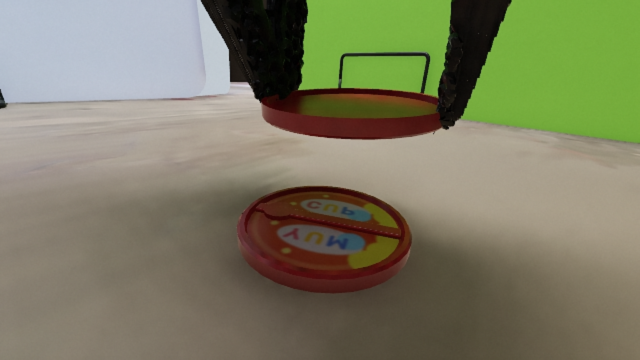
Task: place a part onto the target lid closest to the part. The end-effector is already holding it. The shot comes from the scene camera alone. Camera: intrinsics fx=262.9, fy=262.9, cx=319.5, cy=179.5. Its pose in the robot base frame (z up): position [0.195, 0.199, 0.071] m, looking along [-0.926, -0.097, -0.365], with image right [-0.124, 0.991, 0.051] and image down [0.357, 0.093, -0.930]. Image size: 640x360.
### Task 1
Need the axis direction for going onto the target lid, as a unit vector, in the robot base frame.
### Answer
[0.00, 0.00, -1.00]
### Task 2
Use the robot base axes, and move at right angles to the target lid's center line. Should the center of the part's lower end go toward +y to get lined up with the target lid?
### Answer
no
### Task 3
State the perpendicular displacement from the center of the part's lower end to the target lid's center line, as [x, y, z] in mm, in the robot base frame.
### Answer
[8.2, -5.3, 0.0]
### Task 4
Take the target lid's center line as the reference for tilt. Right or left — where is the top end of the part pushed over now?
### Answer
It is pushed over to the left.
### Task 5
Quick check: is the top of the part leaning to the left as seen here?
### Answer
Yes.
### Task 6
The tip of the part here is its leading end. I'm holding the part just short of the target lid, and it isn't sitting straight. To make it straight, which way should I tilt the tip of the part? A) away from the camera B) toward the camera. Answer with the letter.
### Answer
B
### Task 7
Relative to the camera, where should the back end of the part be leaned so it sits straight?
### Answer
Away from the camera
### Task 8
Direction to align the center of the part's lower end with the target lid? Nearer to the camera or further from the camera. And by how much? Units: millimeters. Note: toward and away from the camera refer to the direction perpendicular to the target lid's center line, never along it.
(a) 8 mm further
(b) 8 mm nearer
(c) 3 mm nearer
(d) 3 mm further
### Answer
b
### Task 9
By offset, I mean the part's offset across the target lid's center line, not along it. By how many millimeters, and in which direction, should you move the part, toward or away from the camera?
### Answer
8 mm toward the camera
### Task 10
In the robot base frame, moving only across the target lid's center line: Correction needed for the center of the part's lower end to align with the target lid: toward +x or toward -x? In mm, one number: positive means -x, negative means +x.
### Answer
-8
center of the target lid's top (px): (324, 217)
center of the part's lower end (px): (352, 114)
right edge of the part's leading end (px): (443, 116)
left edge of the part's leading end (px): (266, 112)
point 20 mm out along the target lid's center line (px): (329, 152)
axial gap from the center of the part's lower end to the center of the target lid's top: 29 mm
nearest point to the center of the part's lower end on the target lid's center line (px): (331, 117)
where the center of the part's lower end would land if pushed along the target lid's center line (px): (343, 206)
